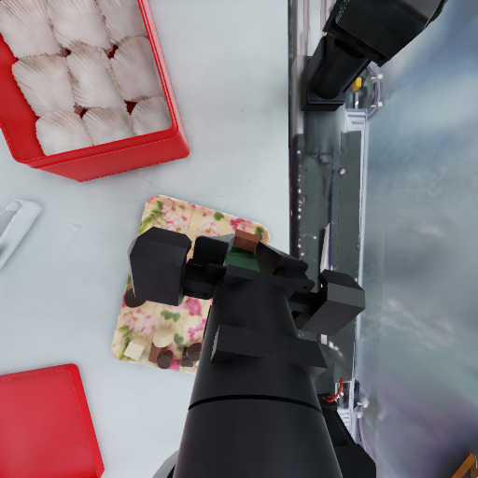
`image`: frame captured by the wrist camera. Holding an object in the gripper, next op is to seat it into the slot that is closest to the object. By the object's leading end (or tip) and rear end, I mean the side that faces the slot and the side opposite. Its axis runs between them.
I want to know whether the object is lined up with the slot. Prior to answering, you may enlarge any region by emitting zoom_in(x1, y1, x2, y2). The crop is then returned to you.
zoom_in(180, 190, 280, 290)
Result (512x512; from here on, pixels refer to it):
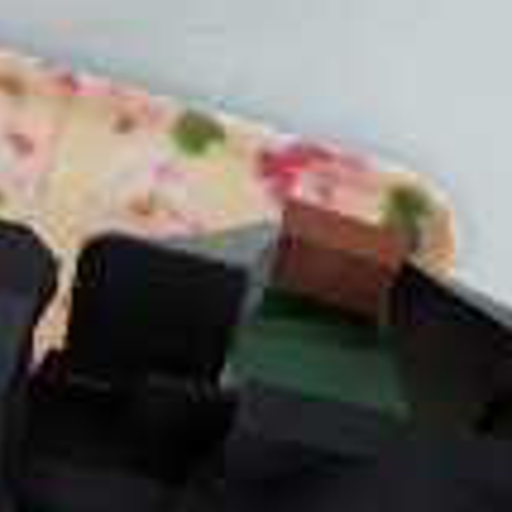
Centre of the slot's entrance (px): (319, 307)
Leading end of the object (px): (322, 287)
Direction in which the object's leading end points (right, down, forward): [-0.26, 0.77, 0.58]
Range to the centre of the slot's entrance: 20.4 cm
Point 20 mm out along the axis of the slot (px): (330, 245)
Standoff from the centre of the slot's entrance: 6.9 mm
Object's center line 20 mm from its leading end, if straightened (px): (333, 223)
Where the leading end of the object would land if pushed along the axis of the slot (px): (319, 308)

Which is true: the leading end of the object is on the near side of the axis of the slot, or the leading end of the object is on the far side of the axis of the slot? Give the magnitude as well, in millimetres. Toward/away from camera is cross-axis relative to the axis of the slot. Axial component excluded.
Hard to tell from this view: somewhere between 8.0 mm to the near side and 4.0 mm to the far side. A closer look or another angle would help.

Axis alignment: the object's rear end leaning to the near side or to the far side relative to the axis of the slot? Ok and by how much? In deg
Near side, 9.0 deg

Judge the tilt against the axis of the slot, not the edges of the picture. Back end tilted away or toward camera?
toward

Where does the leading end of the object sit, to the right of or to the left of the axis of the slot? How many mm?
0.0 mm

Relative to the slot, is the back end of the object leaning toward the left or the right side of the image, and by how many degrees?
Toward the right side, 8.5 degrees

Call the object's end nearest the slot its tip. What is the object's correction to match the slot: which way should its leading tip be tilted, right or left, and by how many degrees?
Right, 8.5 degrees

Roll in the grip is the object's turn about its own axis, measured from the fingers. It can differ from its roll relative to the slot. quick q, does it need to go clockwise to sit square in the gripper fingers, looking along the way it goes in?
no

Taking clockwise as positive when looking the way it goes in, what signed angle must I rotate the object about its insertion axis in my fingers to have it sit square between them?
-6.9°

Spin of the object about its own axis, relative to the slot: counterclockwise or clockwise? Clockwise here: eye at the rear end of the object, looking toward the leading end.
Clockwise

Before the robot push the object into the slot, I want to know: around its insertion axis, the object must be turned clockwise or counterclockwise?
Counterclockwise
